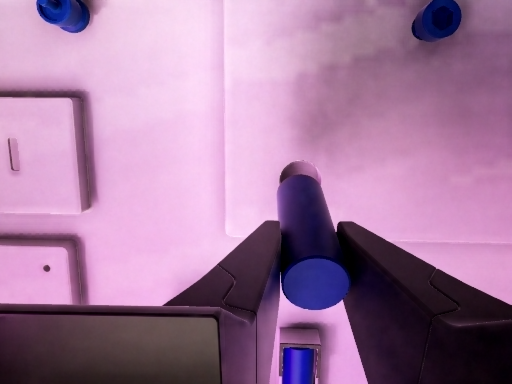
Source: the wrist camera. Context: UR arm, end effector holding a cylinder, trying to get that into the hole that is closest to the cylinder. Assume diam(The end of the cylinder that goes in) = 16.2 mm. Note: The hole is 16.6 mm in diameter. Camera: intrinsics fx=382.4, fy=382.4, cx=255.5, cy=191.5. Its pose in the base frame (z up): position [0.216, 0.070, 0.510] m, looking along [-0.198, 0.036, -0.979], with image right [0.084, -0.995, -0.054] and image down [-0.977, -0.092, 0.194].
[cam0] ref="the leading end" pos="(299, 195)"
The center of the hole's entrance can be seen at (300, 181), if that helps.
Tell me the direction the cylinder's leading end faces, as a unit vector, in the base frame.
[0.24, 0.04, -0.97]
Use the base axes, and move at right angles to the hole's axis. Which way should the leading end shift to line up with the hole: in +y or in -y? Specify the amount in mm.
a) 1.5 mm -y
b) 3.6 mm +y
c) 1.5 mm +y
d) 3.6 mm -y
a
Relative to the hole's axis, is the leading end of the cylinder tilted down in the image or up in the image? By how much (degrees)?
Up, 14°
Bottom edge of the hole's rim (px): (299, 201)
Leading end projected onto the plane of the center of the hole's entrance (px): (296, 183)
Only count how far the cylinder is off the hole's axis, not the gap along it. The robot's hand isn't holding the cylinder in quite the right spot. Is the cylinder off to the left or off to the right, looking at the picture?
It's off to the left.
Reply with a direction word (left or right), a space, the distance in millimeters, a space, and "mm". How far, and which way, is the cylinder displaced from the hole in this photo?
left 1.6 mm
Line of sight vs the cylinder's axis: 26°
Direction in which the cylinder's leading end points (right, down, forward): [0.04, -0.42, 0.91]
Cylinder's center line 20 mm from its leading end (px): (303, 223)
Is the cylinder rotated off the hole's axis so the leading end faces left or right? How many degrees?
Left, 1°
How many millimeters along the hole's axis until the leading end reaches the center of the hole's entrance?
Can't tell exactly from nearly end-on: about 14 to 31 mm. A side view would help.
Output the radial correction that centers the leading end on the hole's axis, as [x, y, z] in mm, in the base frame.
[1.3, -1.5, 0.0]
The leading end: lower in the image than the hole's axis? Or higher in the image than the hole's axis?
Lower
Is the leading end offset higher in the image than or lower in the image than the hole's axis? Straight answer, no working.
Lower
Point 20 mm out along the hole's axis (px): (303, 190)
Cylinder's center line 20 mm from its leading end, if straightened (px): (303, 208)
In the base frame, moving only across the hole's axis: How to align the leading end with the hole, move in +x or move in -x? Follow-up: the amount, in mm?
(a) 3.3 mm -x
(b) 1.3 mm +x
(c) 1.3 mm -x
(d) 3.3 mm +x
b
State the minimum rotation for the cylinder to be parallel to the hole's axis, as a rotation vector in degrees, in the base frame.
[-2, 14, 0]
